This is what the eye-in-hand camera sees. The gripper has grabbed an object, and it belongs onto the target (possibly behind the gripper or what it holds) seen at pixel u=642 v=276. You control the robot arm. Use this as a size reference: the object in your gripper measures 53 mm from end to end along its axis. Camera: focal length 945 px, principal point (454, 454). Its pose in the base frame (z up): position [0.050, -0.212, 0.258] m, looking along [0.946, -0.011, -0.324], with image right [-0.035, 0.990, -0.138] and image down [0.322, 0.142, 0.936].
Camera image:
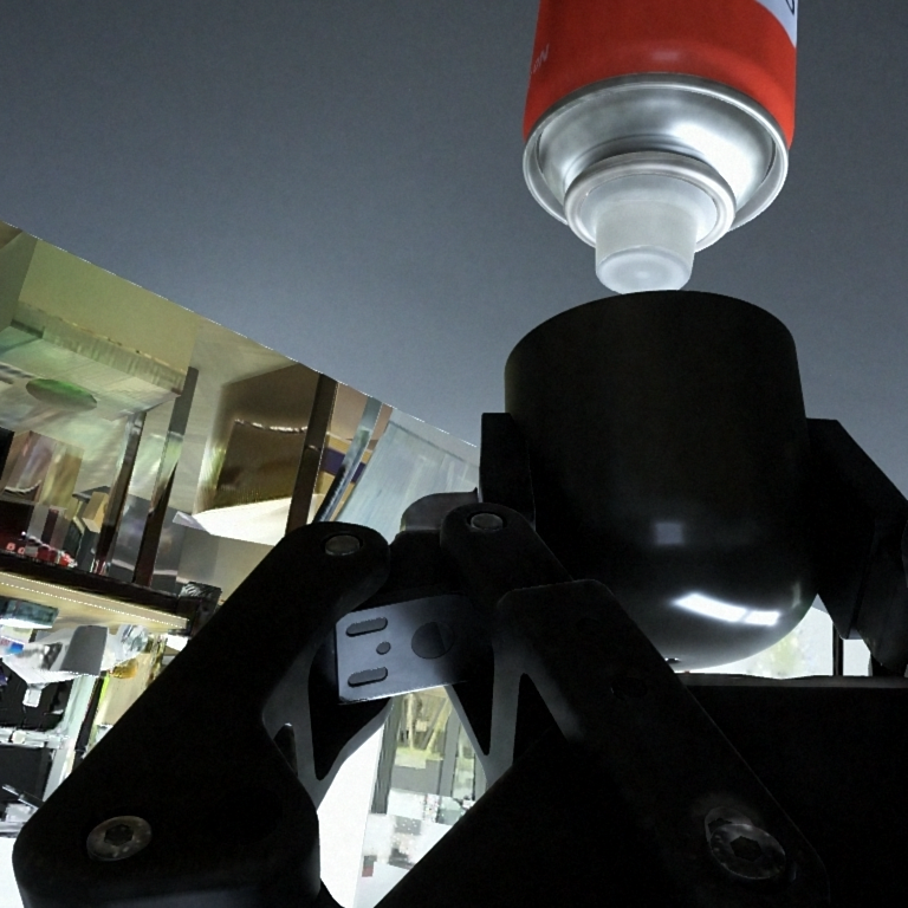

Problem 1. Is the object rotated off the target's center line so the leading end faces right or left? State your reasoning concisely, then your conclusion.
Leading end at (646, 372)
50 mm back along its center line: (667, 641)
If it were straight, that would be at (624, 645)
The difference has a component of 42.3 px right
At about 6.27 px/mm, that's 42.3 / 6.27 = 6.7 mm
Its back end leans asin(6.7 / 50) = 8° that way, so its leading end points left
Answer: left

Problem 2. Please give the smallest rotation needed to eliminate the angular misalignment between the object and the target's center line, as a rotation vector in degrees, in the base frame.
[7, 7, 0]

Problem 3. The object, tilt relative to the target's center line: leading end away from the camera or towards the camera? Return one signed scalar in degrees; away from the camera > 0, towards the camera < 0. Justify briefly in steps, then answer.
If it were straight, the object would be seen about 65° from end-on
It's seen about 60° from end-on
Its back end leans 65 - 60 = 5° towards the camera, so its leading end points away from the camera
Answer: 5

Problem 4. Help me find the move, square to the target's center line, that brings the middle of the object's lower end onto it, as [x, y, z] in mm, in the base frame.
[-2.6, -2.7, 0.0]

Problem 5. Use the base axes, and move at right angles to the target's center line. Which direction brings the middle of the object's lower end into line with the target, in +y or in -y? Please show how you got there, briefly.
Move right ≈ -2.1 mm, along [-0.18, 0.98, 0.00]
Move away from the camera ≈ -3.1 mm, along [0.98, 0.18, 0.00]
y: -2.1 × 0.98 + -3.1 × 0.18 = -2.6 mm
Answer: -y

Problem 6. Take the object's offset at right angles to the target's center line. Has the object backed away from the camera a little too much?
Yes
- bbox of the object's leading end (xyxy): [504, 288, 795, 435]
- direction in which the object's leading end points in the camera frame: [0.02, -0.90, 0.43]
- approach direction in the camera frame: [0.14, -0.94, 0.32]
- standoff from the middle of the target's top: 18.1 mm
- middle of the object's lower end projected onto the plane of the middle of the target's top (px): (653, 285)
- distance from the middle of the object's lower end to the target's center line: 3.7 mm
